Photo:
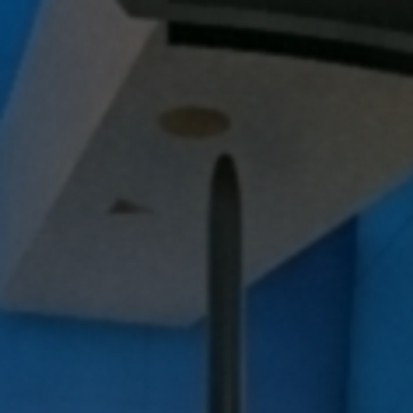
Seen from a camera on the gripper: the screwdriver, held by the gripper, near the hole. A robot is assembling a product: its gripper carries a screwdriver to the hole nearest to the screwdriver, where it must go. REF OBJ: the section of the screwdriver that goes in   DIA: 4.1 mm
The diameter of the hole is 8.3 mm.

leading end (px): (225, 154)
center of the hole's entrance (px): (194, 123)
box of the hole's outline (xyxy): [157, 106, 231, 138]
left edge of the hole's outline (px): (157, 121)
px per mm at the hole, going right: 8.9
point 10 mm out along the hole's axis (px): (194, 214)
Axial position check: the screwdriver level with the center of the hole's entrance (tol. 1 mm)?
no
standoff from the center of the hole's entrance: 4 mm
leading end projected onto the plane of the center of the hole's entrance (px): (225, 117)
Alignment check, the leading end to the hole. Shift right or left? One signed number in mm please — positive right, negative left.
-3
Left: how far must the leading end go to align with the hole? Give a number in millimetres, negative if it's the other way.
+3
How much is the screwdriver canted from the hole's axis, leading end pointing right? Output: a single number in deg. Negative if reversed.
0
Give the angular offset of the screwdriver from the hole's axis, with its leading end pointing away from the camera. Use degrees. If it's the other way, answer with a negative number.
-1
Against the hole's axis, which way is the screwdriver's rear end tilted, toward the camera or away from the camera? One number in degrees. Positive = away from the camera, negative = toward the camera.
+1
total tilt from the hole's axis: 1°
